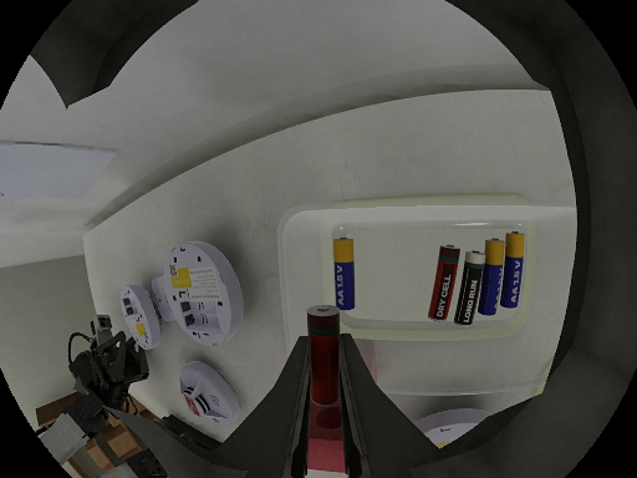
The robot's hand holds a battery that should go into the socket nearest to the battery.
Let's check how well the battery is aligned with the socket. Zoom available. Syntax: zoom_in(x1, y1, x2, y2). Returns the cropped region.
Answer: zoom_in(240, 300, 400, 460)
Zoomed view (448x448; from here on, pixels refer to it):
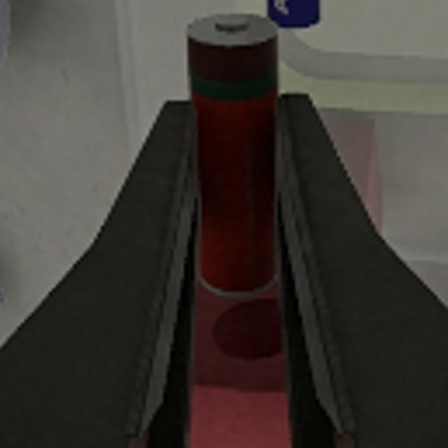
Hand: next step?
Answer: Tilt the battery's rear end 8° to the left and 2° away from the viewer, pivoting on its leading end. Shift the battery 1.3 mm to the right and 3.4 mm toward the viewer. Then guide it straight in.
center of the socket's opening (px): (257, 327)
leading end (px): (238, 273)
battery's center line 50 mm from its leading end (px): (232, 20)
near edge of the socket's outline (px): (265, 358)
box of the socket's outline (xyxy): [212, 298, 304, 359]
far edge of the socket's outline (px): (251, 299)
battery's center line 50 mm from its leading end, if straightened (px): (186, 22)
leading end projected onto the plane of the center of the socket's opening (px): (248, 317)
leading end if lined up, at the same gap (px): (248, 283)
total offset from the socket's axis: 3.7 mm
